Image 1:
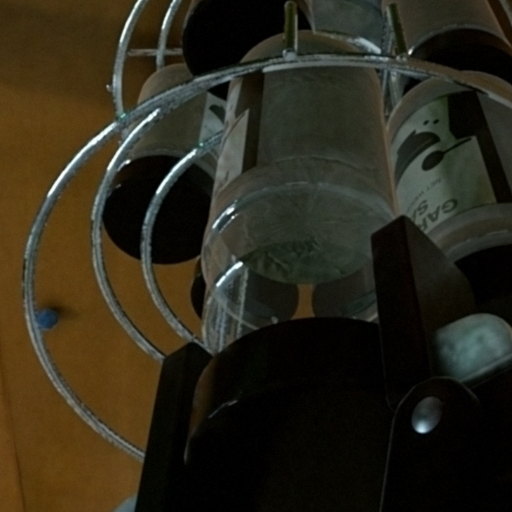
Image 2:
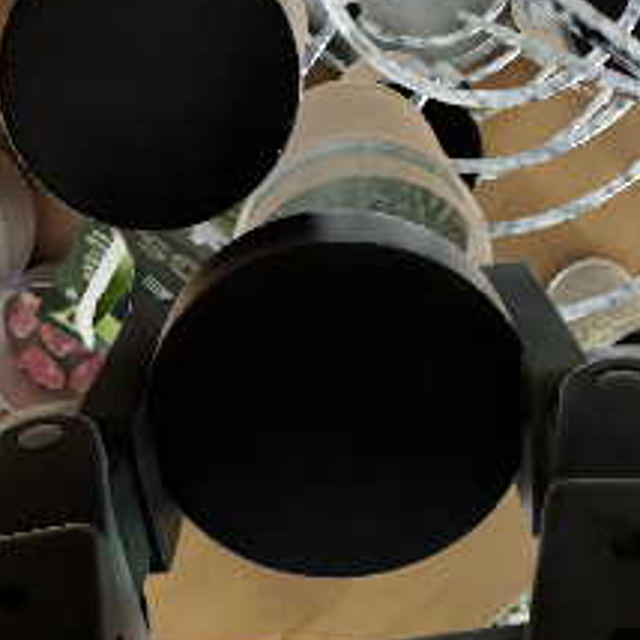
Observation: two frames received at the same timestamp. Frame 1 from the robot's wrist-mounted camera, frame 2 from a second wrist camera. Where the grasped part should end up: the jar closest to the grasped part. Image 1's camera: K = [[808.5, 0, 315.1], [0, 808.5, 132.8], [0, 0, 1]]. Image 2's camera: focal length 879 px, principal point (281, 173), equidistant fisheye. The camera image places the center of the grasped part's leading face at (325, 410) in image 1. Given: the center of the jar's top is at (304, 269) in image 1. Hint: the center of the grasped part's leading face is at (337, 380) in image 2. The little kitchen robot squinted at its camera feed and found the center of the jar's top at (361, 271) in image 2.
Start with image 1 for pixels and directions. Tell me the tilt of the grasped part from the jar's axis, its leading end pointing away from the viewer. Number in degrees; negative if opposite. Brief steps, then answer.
If it were straight, the grasped part would be seen about 51° from end-on
It's seen about 51° from end-on
Its rear end leans 51 - 51 = 0°
=> 0
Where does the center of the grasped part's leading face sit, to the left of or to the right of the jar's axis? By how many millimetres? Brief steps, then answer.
Leading end at (325, 410), jar at (304, 269)
Gap along the axis ≈ 38.2 mm
Pushed straight on, it lands at (322, 260)
Its miss has a component of 17.3 px to the right
Scale that way ≈ 4.76 px/mm
Offset = 17.3 / 4.76 = 3.6 mm
=> right, 3.6 mm
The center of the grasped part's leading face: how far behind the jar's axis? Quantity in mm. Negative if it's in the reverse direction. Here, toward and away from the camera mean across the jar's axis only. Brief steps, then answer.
Image 1: leading end at (325, 410), jar at (304, 269)
Image 2: leading end at (337, 380), jar at (361, 271)
Let g be the gap along the axis, d the offset away from image 1's camera, and s the offset to the right in image 1
s ≈ 3.6 mm
In image 1 it looks 23.5 mm out along the axis: 0.67 g + 0.75 d - 0.01 s = 23.5
In image 2 it looks 13.1 mm out along the axis: 0.35 g - 0.74 d - 0.57 s = 13.1
Solving: g = 38.0 mm, d = -2.5 mm
=> -2.5
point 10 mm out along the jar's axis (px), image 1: (304, 303)
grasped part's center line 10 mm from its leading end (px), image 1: (325, 462)
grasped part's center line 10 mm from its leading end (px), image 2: (339, 420)
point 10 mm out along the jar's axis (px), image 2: (364, 294)
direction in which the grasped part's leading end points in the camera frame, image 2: [0.03, -0.24, 0.97]
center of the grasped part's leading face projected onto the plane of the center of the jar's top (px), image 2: (334, 273)
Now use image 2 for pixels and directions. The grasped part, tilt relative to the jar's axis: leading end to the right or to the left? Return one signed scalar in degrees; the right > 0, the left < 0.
-1
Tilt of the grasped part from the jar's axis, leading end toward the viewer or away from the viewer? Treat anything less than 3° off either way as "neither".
neither
